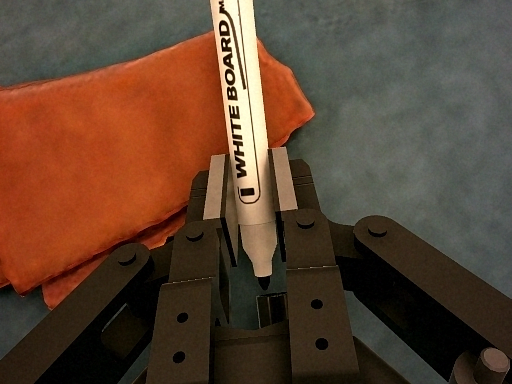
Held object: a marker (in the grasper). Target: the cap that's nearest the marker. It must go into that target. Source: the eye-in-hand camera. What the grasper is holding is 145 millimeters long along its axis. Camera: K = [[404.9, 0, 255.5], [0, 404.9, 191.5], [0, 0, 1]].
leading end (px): [265, 289]
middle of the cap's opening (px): [274, 294]
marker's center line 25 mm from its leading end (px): [257, 224]
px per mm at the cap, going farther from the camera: 0.2
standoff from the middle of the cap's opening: 2.5 mm
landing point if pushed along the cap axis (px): [266, 296]
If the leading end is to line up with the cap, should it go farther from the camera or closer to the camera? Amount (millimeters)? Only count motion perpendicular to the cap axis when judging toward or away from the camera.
Unclear from this view: probably between 8.0 mm closer and 15.0 mm farther. I'd look again from closer, or from another side.
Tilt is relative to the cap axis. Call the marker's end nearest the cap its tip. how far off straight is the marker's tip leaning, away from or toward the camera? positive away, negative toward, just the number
+16°
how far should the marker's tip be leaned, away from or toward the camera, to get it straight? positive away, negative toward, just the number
-16°
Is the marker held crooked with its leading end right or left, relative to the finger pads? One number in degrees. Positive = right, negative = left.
-1
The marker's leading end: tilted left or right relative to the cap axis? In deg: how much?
0°
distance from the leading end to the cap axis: 7.7 mm
